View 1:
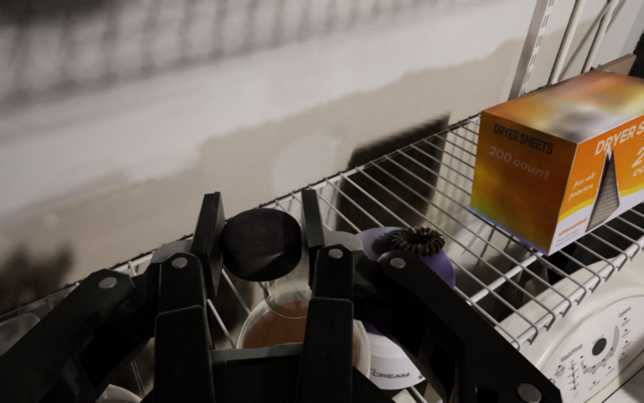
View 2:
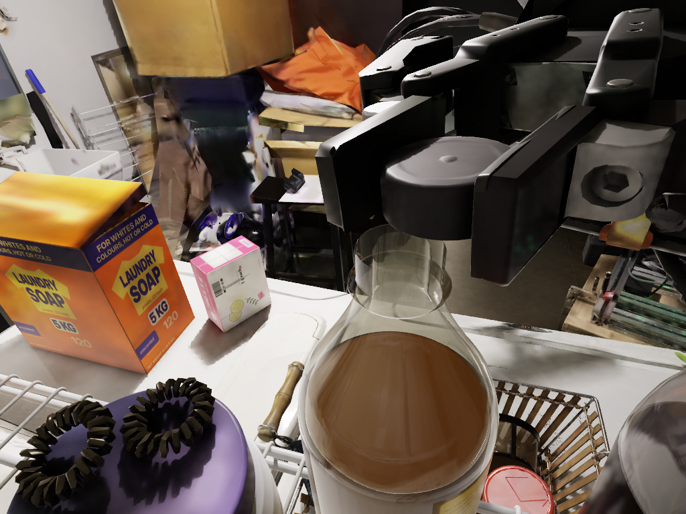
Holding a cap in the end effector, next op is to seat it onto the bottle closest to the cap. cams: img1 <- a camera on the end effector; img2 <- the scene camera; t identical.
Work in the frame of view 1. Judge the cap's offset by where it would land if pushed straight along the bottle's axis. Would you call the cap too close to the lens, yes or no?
Yes

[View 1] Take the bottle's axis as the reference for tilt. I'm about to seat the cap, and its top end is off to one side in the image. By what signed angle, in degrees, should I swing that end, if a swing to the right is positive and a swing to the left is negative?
-3°

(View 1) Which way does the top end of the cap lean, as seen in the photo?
Right

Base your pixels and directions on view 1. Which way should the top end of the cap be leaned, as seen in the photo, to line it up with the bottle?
Left

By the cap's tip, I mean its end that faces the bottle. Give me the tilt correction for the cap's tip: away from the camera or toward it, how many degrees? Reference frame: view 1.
Away from the camera, 3°

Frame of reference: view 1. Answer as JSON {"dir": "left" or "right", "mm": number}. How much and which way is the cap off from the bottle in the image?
{"dir": "left", "mm": 12}

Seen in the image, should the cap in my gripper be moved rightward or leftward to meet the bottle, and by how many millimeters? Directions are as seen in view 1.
Rightward, 12 mm
